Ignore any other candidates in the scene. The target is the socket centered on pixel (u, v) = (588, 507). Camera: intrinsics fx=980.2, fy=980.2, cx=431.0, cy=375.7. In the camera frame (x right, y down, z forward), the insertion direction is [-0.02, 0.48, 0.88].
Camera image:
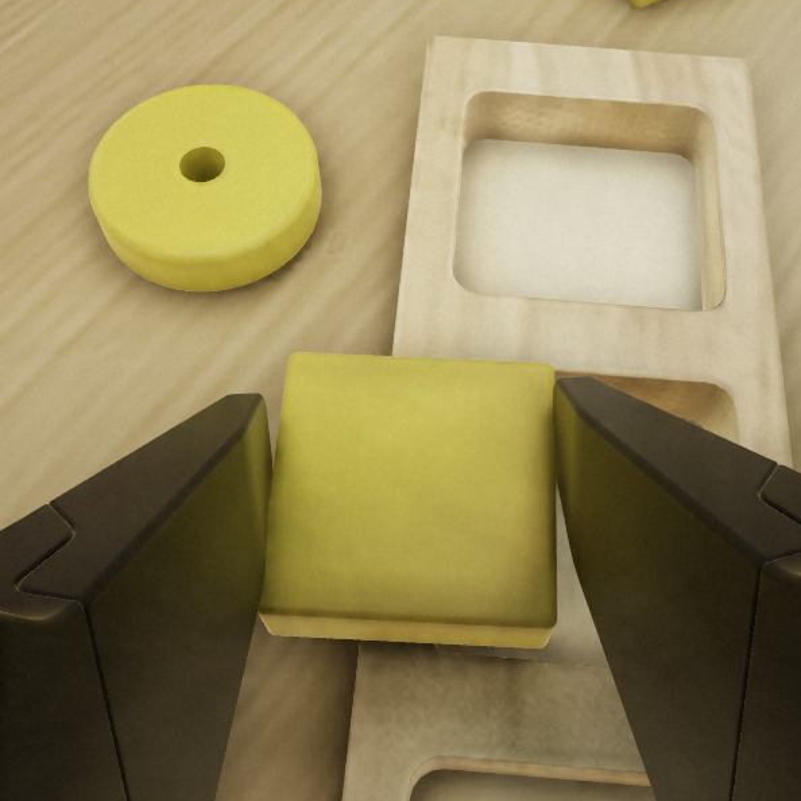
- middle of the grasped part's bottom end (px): (414, 512)
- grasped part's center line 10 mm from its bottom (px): (413, 480)
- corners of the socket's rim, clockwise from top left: (443, 360), (734, 383), (756, 679), (418, 650)
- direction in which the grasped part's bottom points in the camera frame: [0.00, 0.48, 0.88]
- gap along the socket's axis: 5.8 mm
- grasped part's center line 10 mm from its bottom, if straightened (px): (414, 480)
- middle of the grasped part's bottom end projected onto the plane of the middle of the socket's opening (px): (414, 528)

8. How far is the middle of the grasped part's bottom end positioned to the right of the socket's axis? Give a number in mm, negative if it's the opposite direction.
-20.7

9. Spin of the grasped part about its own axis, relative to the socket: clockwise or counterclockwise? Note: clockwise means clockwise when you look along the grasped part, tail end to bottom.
counterclockwise

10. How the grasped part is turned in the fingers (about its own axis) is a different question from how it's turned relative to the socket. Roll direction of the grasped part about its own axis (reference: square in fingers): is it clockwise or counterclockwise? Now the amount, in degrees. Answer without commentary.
6° clockwise

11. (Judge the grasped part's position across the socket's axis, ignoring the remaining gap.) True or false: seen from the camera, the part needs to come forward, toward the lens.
False

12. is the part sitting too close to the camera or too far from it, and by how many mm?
too close to the camera, 8.3 mm
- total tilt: 1°
